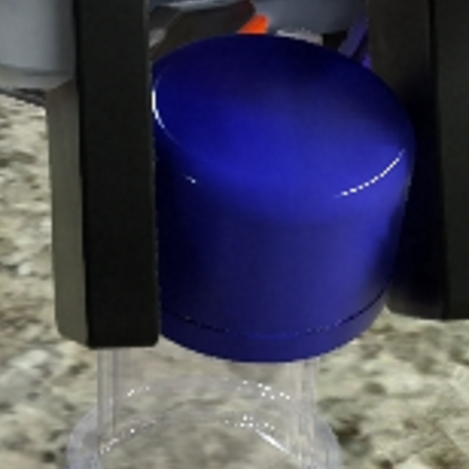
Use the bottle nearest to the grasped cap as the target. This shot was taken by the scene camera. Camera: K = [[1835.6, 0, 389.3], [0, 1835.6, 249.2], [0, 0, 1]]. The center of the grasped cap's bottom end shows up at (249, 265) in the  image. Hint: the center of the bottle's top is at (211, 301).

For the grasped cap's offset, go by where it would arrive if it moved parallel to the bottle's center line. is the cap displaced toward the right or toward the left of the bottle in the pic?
toward the right
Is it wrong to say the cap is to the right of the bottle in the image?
No
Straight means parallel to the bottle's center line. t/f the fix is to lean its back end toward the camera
false
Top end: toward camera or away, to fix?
away
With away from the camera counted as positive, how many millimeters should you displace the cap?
2 mm
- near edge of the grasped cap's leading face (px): (243, 364)
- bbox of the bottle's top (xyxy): [98, 246, 323, 361]
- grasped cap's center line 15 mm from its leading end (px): (265, 159)
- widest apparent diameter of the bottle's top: 225 px
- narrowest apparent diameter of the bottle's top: 115 px
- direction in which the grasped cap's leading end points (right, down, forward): [-0.16, 0.75, 0.64]
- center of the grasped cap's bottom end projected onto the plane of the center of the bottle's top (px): (247, 312)
